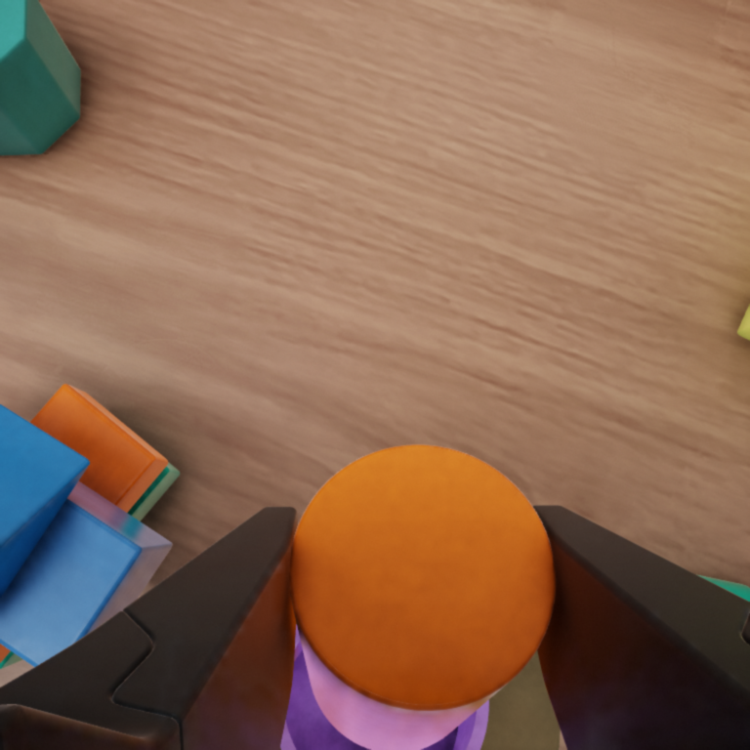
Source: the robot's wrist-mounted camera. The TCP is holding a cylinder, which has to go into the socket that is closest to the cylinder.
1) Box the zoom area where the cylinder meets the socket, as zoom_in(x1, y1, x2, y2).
zoom_in(210, 380, 580, 750)
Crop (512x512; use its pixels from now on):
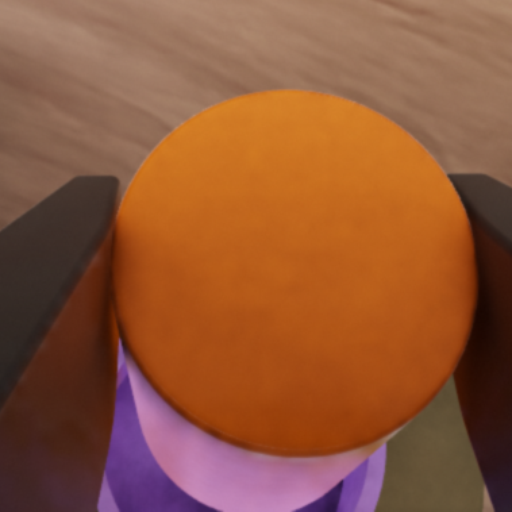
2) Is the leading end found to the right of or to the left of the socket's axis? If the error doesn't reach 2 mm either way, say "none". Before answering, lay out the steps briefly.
Leading end at (254, 388), socket at (236, 434)
Gap along the axis ≈ 5.7 mm
Pushed straight in, it lands at (248, 398)
Its miss has a component of 11.6 px to the right
Scale that way ≈ 7.9 px/mm
Offset = 11.6 / 7.9 = 1.5 mm
Answer: none
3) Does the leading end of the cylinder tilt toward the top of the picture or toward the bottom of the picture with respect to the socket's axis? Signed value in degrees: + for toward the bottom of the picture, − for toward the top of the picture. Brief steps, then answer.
Leading end at (254, 388)
50 mm back along its center line: (285, 289)
If it were straight, that would be at (338, 261)
The difference has a component of 28.6 px toward the bottom of the picture
At about 11.45 px/mm, that's 28.6 / 11.45 = 2.5 mm
Its back end leans asin(2.5 / 50) = 3° that way, so its leading end points toward the top of the picture
Answer: -3
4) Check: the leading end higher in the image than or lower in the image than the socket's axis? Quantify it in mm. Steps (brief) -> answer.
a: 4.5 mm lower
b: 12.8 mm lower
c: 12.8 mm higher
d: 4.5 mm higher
Leading end at (254, 388), socket at (236, 434)
Gap along the axis ≈ 5.7 mm
Pushed straight in, it lands at (248, 398)
Its miss has a component of 37.1 px toward the top of the picture
Scale that way ≈ 8.31 px/mm
Offset = 37.1 / 8.31 = 4.5 mm
Answer: d
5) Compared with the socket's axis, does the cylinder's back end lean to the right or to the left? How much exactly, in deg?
left, 5°
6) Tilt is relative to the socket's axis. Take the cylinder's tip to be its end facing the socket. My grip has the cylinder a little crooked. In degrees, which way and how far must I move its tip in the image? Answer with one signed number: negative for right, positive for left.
5°
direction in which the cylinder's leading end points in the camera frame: [-0.03, 0.46, 0.89]
